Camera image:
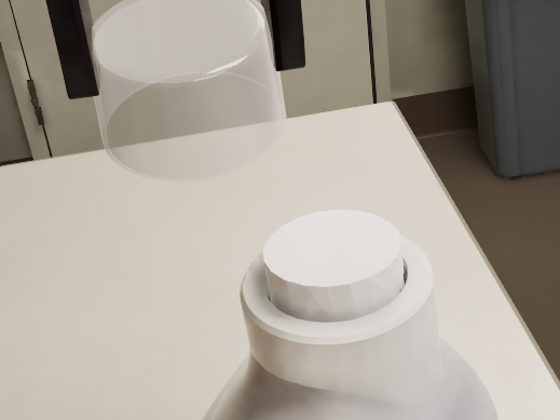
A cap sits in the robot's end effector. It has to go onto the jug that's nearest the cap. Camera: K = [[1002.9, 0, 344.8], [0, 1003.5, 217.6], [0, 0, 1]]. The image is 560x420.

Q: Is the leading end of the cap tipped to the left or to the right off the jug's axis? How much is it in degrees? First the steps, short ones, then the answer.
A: Leading end at (194, 123)
20 mm back along its center line: (183, 53)
If it were straight, that would be at (181, 47)
The difference has a component of 2.1 px to the right
At about 4.31 px/mm, that's 2.1 / 4.31 = 0.5 mm
Its upper end leans asin(0.5 / 20) = 1° that way, so its leading end points to the left
Final answer: left, 1°
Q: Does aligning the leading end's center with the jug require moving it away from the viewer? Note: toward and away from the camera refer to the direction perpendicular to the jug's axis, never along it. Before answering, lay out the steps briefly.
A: Leading end at (194, 123), jug at (331, 245)
Gap along the axis ≈ 51.1 mm
Pushed straight on, it lands at (225, 291)
Its miss has a component of 30.6 px toward the viewer
Scale that way ≈ 2.01 px/mm
Offset = 30.6 / 2.01 = 15.2 mm
Final answer: yes
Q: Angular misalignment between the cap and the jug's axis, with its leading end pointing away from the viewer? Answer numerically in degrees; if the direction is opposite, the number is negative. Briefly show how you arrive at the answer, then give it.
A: If it were straight, the cap would be seen about 65° from end-on
It's seen about 55° from end-on
Its upper end leans 65 - 55 = 10° toward the viewer, so its leading end points away from the viewer
Final answer: 10
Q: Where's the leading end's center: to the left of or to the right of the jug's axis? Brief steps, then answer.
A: Leading end at (194, 123), jug at (331, 245)
Gap along the axis ≈ 51.1 mm
Pushed straight on, it lands at (225, 291)
Its miss has a component of 112.1 px to the left
Scale that way ≈ 3.58 px/mm
Offset = 112.1 / 3.58 = 31.3 mm
Final answer: left
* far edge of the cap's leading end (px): (192, 73)
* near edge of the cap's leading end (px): (197, 181)
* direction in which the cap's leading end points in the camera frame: [0.03, 0.75, 0.66]
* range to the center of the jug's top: 28.9 cm
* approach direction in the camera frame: [0.08, 0.85, 0.53]
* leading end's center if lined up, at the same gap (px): (314, 82)
